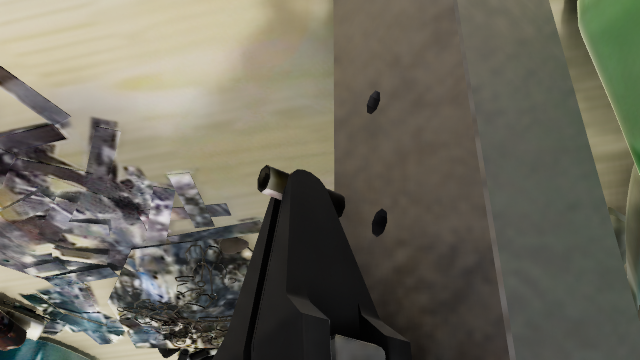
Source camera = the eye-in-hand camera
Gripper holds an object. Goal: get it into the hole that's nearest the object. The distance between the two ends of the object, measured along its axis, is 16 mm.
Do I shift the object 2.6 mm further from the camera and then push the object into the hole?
No. Swing the object's back end 5 degrees further from the camera, pivoting on its leading end. Then make that move, and guide it straight in.
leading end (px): (338, 206)
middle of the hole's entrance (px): (379, 222)
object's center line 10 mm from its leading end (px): (294, 190)
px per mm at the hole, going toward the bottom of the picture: 5.1
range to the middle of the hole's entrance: 14.2 cm
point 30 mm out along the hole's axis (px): (244, 170)
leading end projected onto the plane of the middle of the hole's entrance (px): (386, 225)
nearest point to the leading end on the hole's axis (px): (332, 204)
